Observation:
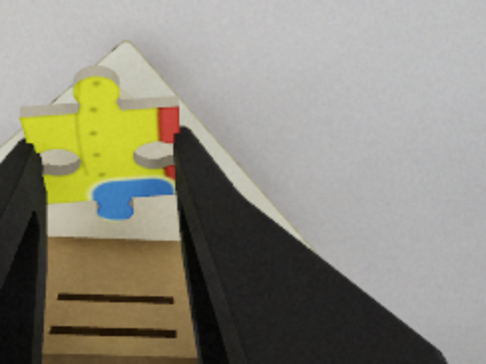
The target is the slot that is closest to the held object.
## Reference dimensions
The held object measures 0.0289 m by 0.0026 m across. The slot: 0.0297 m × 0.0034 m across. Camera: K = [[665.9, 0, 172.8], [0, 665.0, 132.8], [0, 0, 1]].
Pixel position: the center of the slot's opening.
[113, 331]
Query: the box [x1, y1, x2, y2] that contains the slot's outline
[48, 325, 177, 338]
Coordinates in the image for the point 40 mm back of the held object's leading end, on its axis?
[98, 99]
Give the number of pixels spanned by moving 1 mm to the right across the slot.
4.3
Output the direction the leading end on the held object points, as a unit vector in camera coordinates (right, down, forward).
[0.02, 0.62, 0.78]
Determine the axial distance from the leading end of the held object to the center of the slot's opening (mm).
28 mm
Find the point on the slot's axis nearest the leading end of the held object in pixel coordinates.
[117, 224]
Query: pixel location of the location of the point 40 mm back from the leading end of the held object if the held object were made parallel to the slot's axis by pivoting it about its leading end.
[123, 41]
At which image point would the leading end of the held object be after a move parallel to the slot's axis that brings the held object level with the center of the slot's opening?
[112, 322]
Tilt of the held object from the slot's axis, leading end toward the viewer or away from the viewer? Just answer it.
Away
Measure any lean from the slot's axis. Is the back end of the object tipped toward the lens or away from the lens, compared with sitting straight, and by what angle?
Toward the lens, 33.5°
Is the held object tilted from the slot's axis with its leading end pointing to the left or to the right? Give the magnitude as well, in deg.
Right, 5.9 degrees
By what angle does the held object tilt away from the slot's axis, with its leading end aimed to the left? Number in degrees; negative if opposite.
-5.9
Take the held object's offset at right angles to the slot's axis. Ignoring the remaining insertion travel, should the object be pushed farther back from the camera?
No.
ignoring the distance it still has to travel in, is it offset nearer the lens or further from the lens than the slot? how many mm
further from the lens, 4 mm
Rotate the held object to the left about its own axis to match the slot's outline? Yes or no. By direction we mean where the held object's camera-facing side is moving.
Yes
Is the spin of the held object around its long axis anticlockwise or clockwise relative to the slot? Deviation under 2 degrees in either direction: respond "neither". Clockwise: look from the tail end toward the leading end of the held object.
Anticlockwise
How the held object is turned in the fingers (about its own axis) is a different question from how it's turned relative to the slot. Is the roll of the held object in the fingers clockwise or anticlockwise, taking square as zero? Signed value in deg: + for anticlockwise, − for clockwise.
-0.4
